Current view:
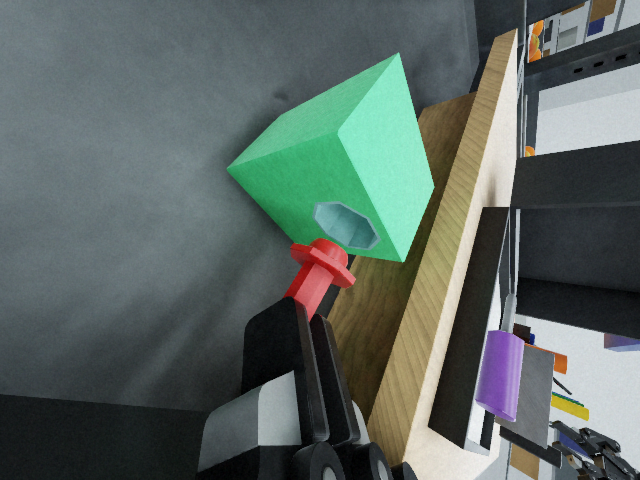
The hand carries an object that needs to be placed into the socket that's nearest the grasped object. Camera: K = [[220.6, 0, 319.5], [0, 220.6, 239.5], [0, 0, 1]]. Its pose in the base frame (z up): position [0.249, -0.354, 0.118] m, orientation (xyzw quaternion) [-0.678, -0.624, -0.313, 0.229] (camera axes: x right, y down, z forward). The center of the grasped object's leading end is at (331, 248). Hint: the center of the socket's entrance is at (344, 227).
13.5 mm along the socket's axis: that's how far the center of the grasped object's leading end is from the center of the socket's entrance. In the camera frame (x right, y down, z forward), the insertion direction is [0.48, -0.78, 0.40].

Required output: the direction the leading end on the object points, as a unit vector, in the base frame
[-0.74, 0.67, 0.05]

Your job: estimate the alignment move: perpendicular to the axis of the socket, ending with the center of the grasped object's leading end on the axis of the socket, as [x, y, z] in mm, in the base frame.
[1.4, 1.4, -1.9]

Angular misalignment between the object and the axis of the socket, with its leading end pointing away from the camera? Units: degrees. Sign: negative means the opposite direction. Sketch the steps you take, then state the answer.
Leading end at (331, 248)
20 mm back along its center line: (307, 289)
If it were straight, that would be at (307, 289)
The difference has a component of 0.7 px further from the camera
At about 0.51 px/mm, that's 0.7 / 0.51 = 1.4 mm
Its tail end leans asin(1.4 / 20) = 4° that way, so its leading end points nearer to the camera
Answer: -4
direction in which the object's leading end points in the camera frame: [0.49, -0.80, 0.34]
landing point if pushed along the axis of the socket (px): (345, 224)
